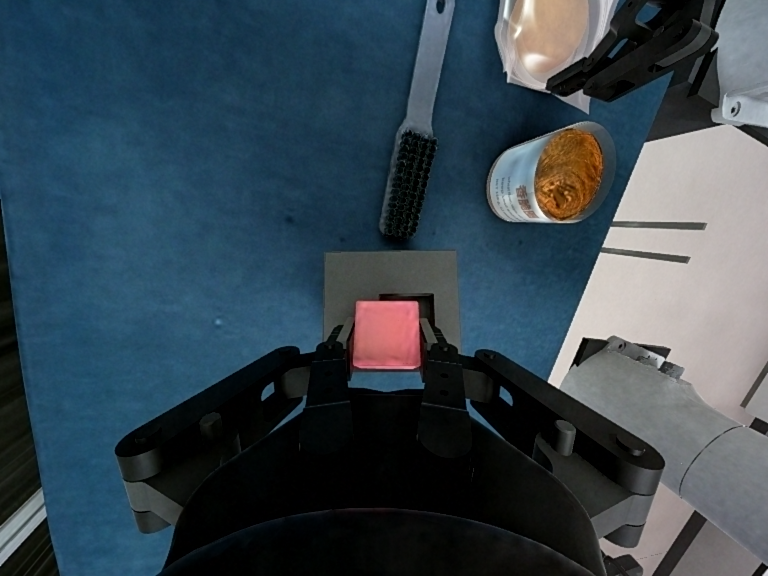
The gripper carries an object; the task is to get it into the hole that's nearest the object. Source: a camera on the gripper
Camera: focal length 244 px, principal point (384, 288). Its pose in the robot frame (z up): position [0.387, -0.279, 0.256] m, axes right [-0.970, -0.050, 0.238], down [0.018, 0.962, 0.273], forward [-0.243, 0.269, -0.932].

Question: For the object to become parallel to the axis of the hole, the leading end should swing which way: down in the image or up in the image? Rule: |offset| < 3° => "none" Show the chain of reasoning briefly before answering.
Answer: Leading end at (386, 341)
30 mm back along its center line: (386, 333)
If it were straight, that would be at (386, 345)
The difference has a component of 12.2 px up in the image
At about 1.79 px/mm, that's 12.2 / 1.79 = 6.8 mm
Its tail end leans asin(6.8 / 30) = 13° that way, so its leading end points down in the image
=> up

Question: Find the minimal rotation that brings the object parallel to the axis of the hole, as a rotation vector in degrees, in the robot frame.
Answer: [-13, 0, 4]

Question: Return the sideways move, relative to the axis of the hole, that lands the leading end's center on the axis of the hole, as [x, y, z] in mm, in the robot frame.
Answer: [-14.3, -13.3, -1.6]

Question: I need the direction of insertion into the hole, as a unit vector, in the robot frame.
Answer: [-0.26, 0.39, -0.88]

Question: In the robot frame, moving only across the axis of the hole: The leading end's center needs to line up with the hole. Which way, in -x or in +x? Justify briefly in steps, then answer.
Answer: Move right ≈ 14.1 mm, along [-0.96, -0.06, 0.26]
Move down in the image ≈ -13.6 mm, along [0.05, 0.92, 0.39]
x: 14.1 × -0.96 + -13.6 × 0.05 = -14.2 mm
=> -x

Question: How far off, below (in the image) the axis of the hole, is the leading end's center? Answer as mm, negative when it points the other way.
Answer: 13.6

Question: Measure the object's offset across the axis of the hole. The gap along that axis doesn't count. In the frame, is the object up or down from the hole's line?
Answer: It's down from the line in the frame.
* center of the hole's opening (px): (406, 321)
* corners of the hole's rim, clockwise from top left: (378, 293), (433, 292), (435, 349), (378, 350)
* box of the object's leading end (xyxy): [359, 315, 413, 369]
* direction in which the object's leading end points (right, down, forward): [0.01, 0.35, 0.94]

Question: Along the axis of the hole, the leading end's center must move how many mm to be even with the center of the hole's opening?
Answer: Hard to tell from nearly end-on: roughly 0 to 18 mm. A side view would settle it.
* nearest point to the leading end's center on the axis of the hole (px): (407, 321)
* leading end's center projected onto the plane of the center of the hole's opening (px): (386, 340)
